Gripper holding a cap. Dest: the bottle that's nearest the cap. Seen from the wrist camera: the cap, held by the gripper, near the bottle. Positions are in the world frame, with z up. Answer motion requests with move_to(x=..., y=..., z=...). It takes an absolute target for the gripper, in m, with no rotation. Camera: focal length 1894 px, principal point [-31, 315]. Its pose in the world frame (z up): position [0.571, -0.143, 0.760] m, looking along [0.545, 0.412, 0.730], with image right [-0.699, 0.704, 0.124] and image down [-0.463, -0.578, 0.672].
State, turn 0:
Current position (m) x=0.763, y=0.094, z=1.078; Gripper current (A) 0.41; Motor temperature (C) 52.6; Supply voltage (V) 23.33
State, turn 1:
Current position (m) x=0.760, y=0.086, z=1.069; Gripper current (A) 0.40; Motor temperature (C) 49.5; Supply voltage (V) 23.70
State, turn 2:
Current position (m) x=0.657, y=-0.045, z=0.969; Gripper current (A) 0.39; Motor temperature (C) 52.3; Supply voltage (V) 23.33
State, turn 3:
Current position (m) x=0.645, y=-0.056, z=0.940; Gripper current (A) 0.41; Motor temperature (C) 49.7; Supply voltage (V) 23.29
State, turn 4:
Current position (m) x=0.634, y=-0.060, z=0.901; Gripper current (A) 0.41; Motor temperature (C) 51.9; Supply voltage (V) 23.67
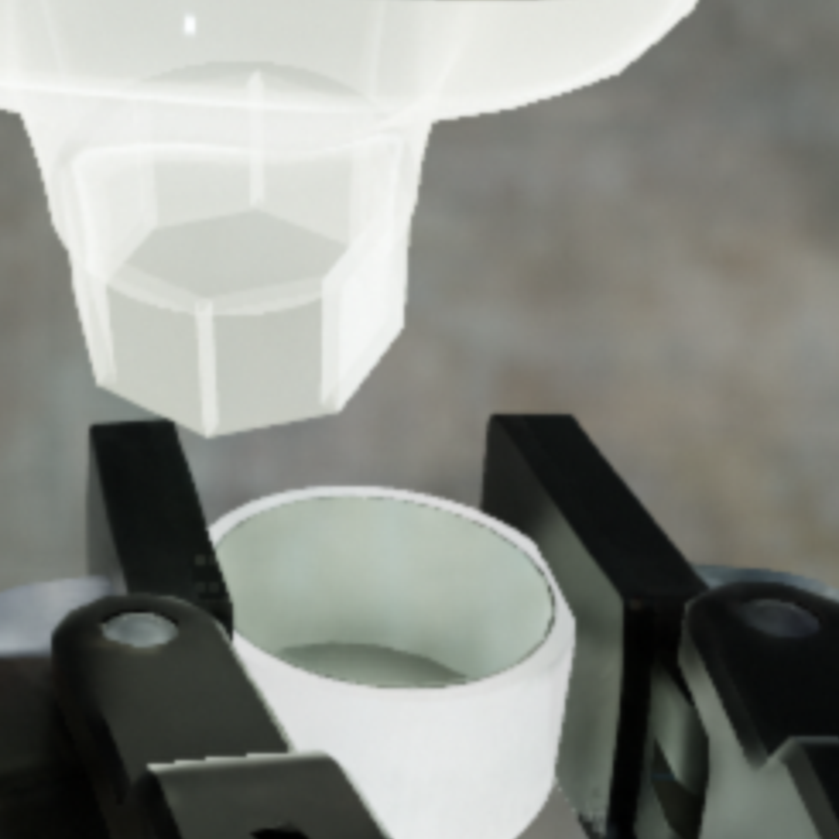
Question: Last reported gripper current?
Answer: 0.41 A
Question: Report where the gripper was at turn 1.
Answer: x=0.760, y=0.086, z=1.069
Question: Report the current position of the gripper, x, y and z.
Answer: x=0.634, y=-0.060, z=0.901
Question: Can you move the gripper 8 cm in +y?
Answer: move_to(x=0.634, y=0.020, z=0.901)
